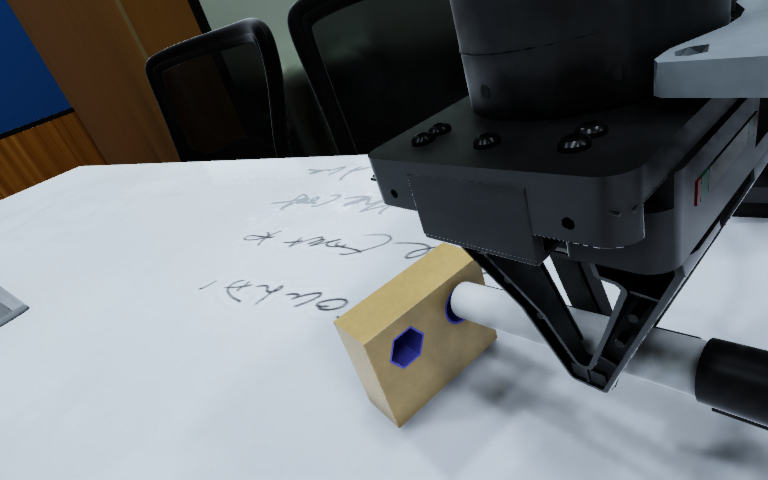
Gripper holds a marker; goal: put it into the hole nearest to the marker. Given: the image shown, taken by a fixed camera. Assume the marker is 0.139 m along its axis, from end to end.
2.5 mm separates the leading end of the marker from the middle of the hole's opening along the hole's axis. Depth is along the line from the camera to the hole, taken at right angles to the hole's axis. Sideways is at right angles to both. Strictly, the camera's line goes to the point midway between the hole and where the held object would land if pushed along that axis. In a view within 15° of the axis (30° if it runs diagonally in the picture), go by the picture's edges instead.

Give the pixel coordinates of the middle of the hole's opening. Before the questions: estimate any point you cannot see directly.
(461, 302)
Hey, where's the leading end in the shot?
(461, 298)
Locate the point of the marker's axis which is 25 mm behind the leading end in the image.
(505, 311)
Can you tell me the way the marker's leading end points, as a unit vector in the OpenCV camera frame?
[-0.60, -0.11, 0.79]
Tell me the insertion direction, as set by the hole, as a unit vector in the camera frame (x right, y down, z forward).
[-0.59, -0.24, 0.77]
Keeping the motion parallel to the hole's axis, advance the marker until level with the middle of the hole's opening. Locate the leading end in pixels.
(457, 297)
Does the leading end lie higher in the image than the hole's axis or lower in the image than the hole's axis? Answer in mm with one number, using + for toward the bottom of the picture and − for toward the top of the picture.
-2
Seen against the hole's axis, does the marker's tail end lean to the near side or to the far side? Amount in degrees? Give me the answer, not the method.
Near side, 3°
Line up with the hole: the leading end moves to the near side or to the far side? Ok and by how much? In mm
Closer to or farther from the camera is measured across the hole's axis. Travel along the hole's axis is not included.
Far side, 4 mm
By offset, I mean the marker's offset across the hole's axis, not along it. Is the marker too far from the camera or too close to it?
Too close to the camera, by 4 mm.
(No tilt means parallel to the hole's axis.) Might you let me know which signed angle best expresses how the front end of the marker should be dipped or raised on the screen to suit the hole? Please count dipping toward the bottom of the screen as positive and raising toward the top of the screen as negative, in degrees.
-7°
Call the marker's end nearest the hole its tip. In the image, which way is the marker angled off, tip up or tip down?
Tip down
